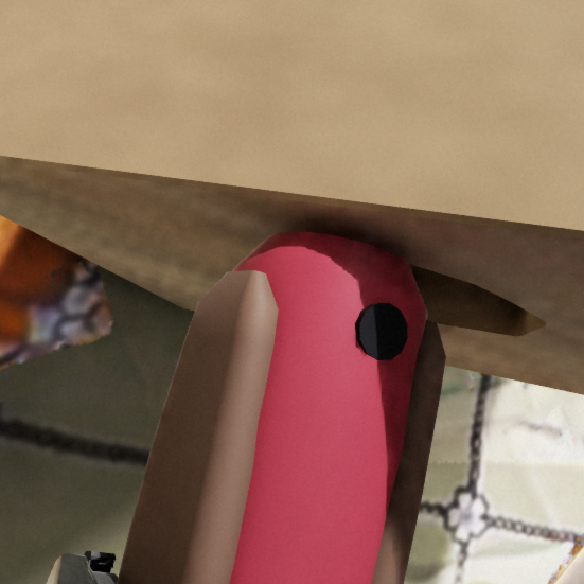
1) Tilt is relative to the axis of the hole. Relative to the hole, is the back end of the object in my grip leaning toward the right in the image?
Yes
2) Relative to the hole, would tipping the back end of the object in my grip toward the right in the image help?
No
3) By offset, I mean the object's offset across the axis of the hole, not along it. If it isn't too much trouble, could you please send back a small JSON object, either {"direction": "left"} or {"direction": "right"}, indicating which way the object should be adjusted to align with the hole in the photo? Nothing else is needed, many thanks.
{"direction": "right"}
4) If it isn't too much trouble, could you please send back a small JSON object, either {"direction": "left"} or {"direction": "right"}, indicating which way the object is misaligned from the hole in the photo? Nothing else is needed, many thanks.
{"direction": "left"}
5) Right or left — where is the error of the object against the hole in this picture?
Left
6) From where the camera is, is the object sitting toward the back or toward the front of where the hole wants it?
front
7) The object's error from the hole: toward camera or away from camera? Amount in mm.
Toward camera, 19 mm.
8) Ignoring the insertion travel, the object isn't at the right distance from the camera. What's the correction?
Move it farther from the camera.
